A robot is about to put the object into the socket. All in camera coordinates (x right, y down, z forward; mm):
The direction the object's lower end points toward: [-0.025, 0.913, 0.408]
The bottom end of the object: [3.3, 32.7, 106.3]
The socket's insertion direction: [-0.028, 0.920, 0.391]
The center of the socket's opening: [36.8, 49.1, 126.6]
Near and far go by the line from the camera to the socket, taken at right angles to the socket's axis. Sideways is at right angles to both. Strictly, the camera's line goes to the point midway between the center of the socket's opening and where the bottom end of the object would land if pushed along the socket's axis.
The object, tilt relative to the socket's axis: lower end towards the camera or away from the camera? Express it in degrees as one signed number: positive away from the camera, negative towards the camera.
1
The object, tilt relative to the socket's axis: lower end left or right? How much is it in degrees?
0°
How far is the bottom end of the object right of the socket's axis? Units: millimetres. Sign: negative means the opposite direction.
-30
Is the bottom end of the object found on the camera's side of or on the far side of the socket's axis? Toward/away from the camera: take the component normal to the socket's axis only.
camera's side
